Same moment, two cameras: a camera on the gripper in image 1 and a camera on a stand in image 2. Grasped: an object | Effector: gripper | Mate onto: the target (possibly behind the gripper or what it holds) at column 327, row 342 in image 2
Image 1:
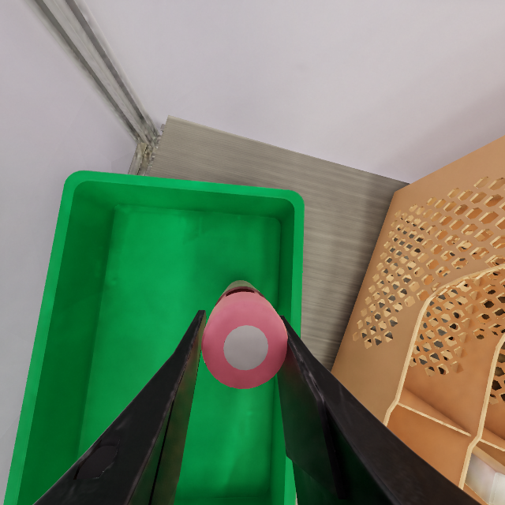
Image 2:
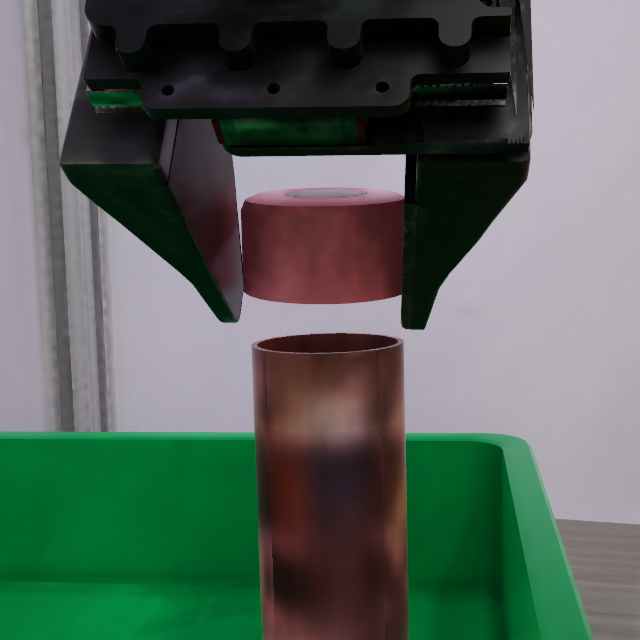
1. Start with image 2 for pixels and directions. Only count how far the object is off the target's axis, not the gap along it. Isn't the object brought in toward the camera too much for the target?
Yes
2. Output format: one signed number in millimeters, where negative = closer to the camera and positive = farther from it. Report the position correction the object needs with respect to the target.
3.5
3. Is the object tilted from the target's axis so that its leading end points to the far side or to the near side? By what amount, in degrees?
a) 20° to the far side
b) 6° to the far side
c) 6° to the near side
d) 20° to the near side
b
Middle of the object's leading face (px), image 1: (243,327)
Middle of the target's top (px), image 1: (242,315)
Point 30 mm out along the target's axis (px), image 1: (243,328)
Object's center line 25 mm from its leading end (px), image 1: (246,347)
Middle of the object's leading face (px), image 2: (326,287)
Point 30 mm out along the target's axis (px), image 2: (324,231)
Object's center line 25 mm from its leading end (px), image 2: (325,193)
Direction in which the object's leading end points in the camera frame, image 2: [0.02, 0.98, 0.22]
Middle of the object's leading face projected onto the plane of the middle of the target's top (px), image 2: (328,344)
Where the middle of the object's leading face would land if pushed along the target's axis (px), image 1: (243,320)
